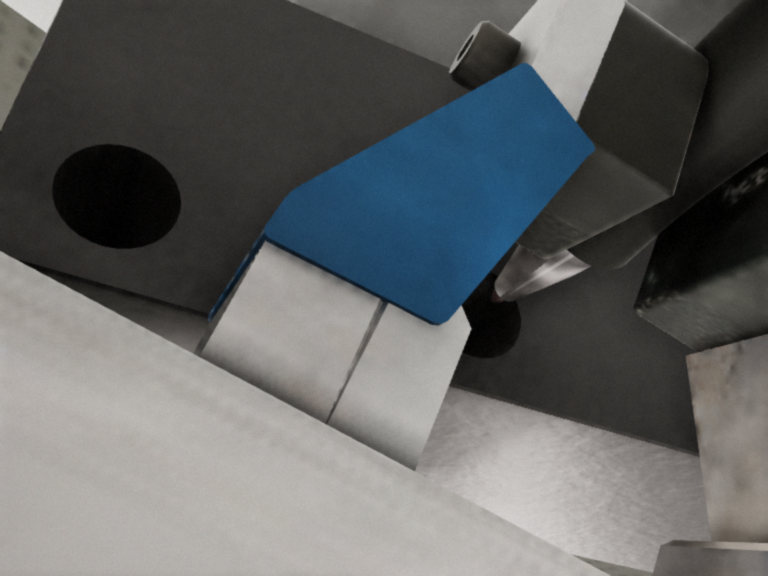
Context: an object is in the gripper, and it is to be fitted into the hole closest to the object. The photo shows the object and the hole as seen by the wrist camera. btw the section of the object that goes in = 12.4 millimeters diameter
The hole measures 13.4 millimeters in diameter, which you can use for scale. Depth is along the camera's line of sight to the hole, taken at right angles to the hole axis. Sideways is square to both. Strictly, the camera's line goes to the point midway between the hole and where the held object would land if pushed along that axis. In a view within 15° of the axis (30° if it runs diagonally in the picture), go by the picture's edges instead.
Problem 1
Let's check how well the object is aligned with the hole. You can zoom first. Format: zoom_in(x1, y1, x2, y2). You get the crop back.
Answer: zoom_in(380, 200, 570, 390)
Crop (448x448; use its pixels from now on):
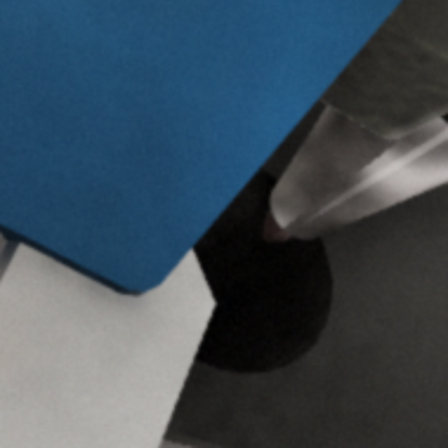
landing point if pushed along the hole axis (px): (263, 239)
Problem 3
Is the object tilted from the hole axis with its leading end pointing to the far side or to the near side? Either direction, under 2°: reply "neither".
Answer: near side
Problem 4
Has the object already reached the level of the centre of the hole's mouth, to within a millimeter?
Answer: yes
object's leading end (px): (266, 236)
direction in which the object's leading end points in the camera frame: [-0.44, 0.47, 0.77]
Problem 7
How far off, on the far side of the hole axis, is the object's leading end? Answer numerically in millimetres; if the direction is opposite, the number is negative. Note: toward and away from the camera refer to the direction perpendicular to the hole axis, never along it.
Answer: +3
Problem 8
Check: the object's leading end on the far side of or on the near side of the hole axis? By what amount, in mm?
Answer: 3 mm to the far side
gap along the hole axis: 0 mm
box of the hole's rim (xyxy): [111, 145, 332, 373]
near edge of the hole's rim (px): (147, 321)
